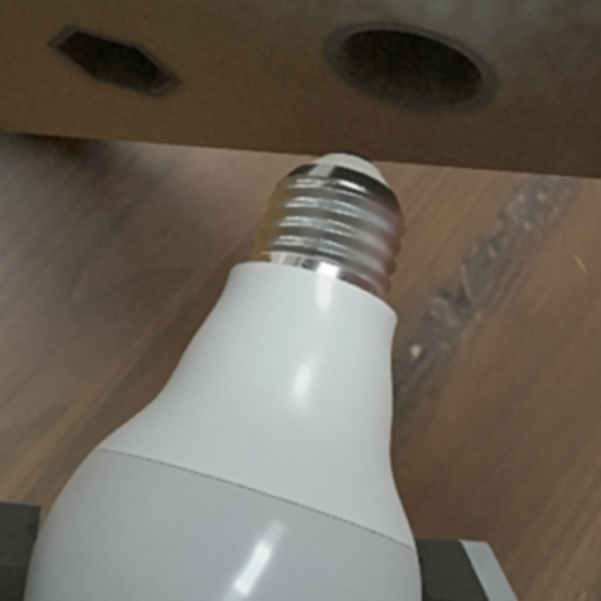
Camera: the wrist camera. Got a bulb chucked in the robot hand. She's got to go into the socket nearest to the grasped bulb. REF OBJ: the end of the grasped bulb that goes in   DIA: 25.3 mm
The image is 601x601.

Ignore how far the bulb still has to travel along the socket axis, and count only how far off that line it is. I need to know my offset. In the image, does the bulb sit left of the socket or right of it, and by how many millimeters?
Left of it, 5.4 mm
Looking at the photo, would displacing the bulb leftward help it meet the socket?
No
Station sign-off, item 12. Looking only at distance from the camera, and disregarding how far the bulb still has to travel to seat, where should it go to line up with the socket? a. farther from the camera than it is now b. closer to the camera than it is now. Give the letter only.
b
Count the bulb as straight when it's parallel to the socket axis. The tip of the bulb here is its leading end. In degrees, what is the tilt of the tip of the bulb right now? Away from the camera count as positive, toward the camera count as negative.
+4.8°
